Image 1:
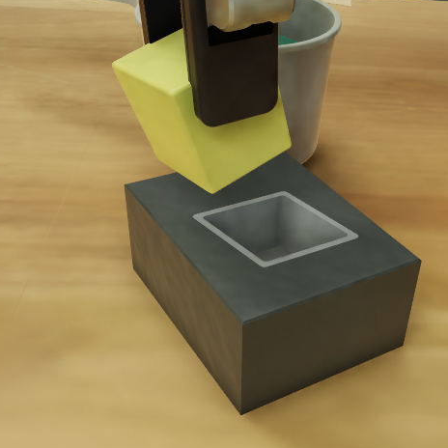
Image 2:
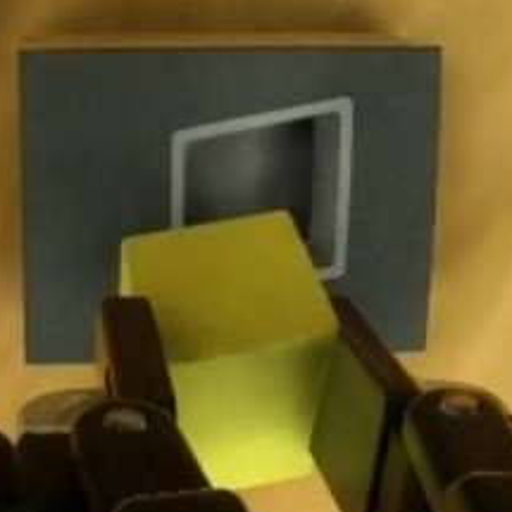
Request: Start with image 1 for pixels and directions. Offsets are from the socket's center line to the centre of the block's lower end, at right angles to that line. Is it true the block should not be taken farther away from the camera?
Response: Yes
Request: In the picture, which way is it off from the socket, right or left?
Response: left
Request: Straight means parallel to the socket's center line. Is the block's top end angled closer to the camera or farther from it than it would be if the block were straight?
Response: It's angled closer to the camera.
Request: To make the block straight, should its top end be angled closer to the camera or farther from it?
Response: It should be angled farther from the camera.
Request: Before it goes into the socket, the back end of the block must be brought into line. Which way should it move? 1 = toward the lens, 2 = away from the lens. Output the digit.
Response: 2
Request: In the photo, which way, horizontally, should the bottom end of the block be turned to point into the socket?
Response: Left
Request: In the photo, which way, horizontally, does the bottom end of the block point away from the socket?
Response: Right
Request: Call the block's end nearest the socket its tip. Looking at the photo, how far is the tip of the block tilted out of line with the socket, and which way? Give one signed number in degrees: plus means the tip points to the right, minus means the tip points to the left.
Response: 16°
